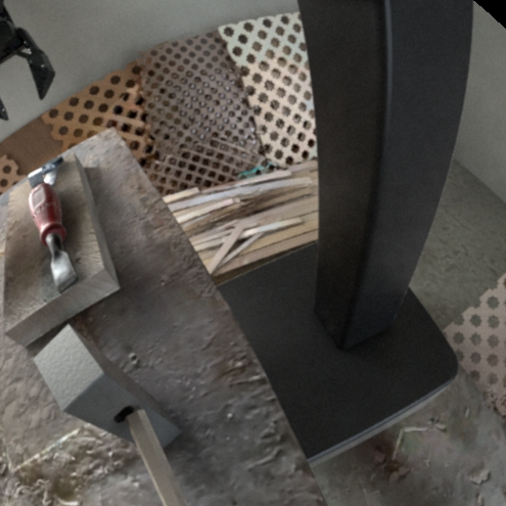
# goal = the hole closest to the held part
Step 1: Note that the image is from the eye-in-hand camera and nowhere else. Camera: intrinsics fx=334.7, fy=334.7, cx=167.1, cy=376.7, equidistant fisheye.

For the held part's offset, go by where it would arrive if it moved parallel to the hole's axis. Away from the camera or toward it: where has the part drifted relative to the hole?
Away from it

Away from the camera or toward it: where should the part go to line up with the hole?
Toward it

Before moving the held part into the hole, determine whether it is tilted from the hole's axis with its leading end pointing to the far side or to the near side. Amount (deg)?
12.9° to the near side

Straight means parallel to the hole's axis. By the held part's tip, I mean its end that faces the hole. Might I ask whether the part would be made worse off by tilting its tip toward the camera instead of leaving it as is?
Yes

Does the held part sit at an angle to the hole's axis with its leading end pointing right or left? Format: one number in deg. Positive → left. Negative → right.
-13.2

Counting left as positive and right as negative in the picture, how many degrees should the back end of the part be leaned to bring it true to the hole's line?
-13.2°
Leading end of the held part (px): [134, 414]
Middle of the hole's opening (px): [124, 414]
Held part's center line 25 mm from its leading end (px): [154, 458]
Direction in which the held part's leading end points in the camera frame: [-0.42, -0.85, 0.31]
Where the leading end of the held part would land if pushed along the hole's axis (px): [131, 410]
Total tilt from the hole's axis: 18.4°
